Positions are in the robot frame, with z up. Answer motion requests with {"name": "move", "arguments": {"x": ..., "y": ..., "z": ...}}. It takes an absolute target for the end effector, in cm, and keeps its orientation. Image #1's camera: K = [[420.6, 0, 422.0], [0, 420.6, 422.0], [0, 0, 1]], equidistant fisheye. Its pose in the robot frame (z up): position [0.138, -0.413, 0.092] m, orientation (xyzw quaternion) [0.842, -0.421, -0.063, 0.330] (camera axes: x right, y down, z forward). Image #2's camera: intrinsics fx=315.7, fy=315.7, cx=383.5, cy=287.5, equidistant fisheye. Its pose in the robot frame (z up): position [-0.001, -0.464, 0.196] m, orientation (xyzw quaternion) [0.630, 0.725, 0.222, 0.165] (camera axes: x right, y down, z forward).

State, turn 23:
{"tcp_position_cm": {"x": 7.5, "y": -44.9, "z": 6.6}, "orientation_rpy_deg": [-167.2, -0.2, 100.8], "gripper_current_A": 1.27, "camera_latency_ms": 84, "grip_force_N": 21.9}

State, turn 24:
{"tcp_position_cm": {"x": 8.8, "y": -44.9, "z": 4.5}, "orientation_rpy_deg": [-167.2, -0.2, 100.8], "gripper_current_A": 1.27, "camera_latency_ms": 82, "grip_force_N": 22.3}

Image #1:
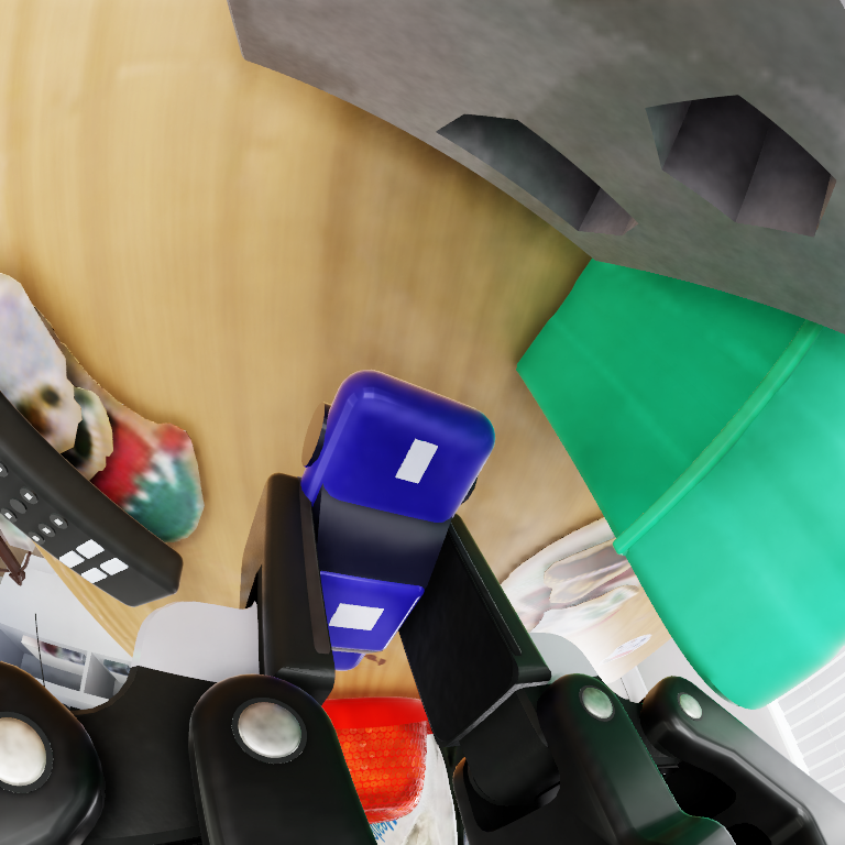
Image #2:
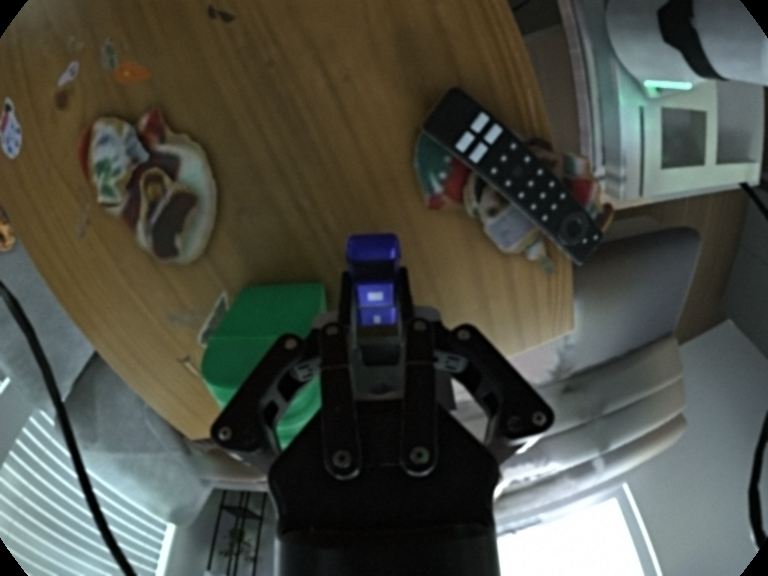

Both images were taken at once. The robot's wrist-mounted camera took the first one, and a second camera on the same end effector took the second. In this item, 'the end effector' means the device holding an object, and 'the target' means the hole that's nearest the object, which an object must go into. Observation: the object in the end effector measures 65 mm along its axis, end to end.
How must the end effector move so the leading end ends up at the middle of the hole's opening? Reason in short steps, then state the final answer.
Now at {"x": 8.8, "y": -44.9, "z": 4.5}
Move by {"x": 3.4, "y": 0.7, "z": -0.6}
x: 8.8 + 3.4 = 12.2
y: -44.9 + 0.7 = -44.2
z: 4.5 - 0.6 = 3.9
Answer: {"name": "move", "arguments": {"x": 12.2, "y": -44.2, "z": 3.9}}
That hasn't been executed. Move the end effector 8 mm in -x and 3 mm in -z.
{"name": "move", "arguments": {"x": 8.0, "y": -44.9, "z": 4.2}}
